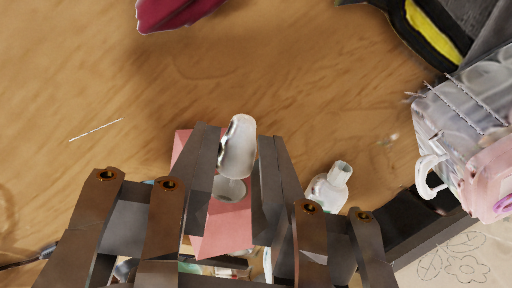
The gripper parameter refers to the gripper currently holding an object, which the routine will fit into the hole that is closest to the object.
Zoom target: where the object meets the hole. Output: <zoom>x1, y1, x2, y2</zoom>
<zoom>160, 90, 300, 230</zoom>
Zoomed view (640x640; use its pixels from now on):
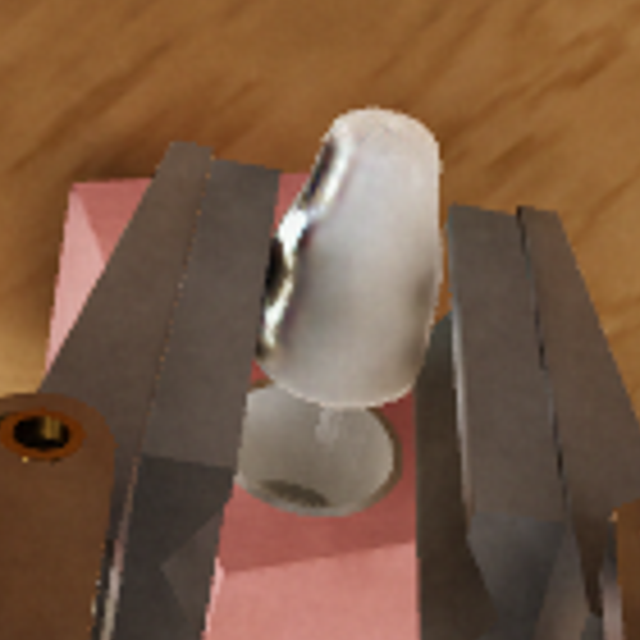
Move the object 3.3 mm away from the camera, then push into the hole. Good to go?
No. Tilt the object's tail end 6° toward the camera, pivoting on its leading end. Then make that move, and guide it straight in.
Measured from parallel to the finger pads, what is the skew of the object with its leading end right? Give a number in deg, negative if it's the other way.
-2
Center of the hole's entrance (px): (309, 443)
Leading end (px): (332, 361)
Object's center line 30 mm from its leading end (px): (392, 130)
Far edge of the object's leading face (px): (346, 316)
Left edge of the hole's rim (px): (226, 419)
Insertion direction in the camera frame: [-0.25, 0.76, 0.59]
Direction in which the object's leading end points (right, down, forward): [-0.24, 0.83, 0.50]
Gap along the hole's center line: 16.5 mm
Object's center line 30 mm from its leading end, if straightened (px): (396, 148)
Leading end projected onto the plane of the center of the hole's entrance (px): (302, 461)
